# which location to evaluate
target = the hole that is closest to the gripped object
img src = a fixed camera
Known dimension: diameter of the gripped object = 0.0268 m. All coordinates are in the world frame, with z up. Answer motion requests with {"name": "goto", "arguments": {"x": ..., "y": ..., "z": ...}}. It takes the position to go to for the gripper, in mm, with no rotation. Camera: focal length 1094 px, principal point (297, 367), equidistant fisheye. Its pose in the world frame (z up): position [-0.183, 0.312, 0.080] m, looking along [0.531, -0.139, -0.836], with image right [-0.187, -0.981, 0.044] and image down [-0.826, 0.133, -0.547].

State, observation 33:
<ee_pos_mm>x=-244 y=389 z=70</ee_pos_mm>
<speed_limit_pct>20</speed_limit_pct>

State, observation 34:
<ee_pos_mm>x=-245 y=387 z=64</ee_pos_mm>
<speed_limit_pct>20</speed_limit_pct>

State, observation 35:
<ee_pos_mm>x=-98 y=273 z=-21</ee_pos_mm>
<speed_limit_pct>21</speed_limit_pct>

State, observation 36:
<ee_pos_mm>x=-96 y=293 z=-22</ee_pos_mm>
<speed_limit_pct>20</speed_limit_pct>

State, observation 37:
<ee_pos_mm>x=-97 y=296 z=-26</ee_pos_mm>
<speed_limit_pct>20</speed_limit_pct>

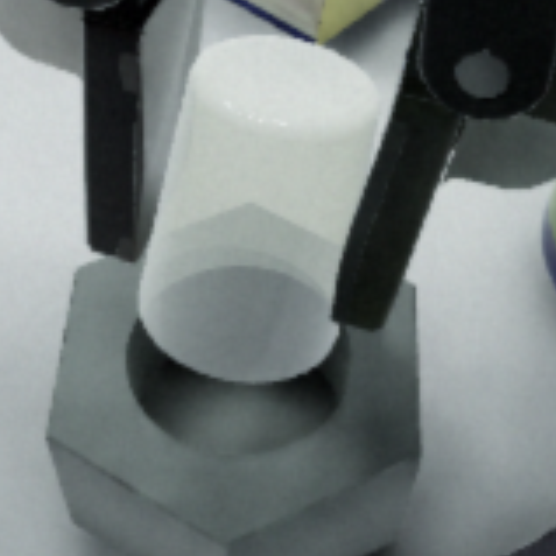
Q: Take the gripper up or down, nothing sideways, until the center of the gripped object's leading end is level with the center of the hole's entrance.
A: {"name": "goto", "arguments": {"x": -97, "y": 296, "z": -32}}
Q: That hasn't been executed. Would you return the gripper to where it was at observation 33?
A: {"name": "goto", "arguments": {"x": -244, "y": 389, "z": 70}}
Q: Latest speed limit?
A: 20%
